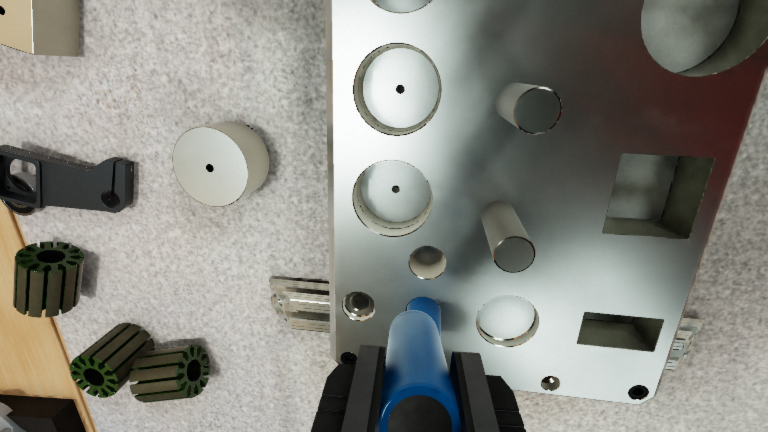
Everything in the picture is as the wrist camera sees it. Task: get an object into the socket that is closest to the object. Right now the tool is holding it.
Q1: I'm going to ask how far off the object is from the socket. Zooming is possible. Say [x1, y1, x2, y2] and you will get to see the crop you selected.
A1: [290, 102, 620, 432]
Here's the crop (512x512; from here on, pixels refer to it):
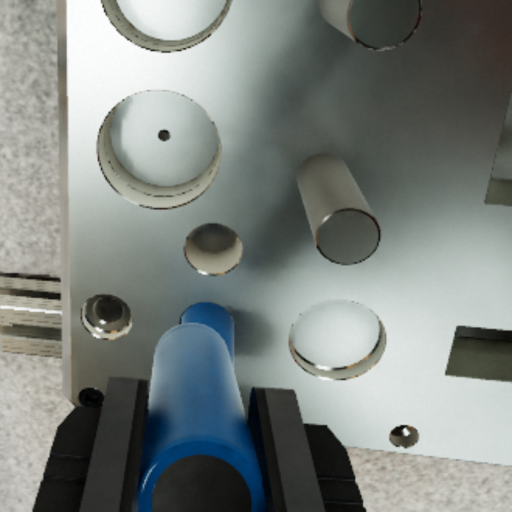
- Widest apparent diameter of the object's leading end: 76 px
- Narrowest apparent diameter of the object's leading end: 74 px
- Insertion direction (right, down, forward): [0.13, -0.34, 0.93]
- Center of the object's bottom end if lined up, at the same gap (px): (205, 360)
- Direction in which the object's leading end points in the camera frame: [0.05, -0.02, 1.00]
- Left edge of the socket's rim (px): (184, 246)
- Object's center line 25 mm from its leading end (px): (194, 398)
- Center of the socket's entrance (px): (213, 249)
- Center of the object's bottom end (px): (191, 358)
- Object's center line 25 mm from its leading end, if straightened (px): (184, 434)
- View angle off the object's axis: 18°

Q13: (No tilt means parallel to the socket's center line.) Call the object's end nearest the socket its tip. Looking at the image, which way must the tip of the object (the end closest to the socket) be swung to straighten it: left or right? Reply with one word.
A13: right

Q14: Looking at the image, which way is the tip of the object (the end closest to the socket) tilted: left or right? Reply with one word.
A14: left

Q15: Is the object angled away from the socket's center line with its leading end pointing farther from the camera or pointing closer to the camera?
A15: Farther

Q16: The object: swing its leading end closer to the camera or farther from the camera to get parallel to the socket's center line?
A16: Closer
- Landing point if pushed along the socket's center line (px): (203, 248)
